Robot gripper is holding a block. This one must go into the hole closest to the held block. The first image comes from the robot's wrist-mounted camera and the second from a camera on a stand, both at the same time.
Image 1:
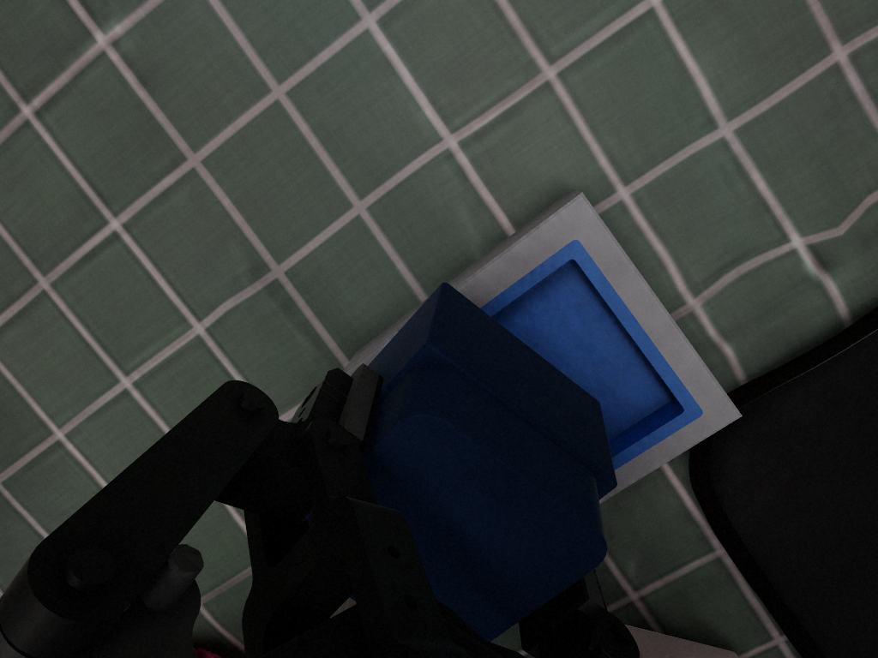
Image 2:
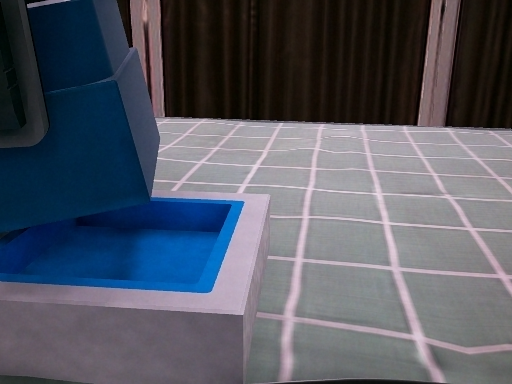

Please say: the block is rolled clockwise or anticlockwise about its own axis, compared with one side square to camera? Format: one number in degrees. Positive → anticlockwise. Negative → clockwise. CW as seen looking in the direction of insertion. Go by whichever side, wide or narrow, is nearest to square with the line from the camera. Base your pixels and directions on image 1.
-33
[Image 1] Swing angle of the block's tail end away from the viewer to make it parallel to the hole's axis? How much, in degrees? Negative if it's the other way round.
-12
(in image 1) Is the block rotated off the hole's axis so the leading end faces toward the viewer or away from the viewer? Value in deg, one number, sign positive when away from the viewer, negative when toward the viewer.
-12
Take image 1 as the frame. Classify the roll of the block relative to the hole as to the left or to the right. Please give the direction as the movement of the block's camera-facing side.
left
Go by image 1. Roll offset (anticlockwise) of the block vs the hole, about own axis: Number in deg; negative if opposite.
12
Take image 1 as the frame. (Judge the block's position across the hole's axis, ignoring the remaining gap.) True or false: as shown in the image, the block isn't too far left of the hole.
False
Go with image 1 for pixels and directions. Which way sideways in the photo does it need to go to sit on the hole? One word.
right
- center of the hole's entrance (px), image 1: (548, 391)
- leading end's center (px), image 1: (459, 408)
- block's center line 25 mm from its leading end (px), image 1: (452, 457)
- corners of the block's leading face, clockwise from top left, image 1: (444, 279), (602, 403), (471, 513), (325, 412)
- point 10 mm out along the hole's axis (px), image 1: (551, 402)
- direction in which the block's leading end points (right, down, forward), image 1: [0.11, -0.46, 0.88]
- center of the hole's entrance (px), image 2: (122, 232)
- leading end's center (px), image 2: (69, 182)
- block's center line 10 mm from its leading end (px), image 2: (60, 157)
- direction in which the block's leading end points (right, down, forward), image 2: [0.16, 0.89, 0.43]
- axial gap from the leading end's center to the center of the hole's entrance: 11.3 mm
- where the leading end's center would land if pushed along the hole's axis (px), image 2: (73, 212)
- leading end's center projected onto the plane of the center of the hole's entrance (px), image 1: (460, 395)
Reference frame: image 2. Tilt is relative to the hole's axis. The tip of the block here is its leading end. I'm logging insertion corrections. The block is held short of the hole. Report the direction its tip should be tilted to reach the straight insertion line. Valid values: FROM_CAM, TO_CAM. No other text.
TO_CAM
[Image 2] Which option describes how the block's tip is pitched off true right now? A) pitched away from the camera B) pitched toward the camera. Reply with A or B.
A
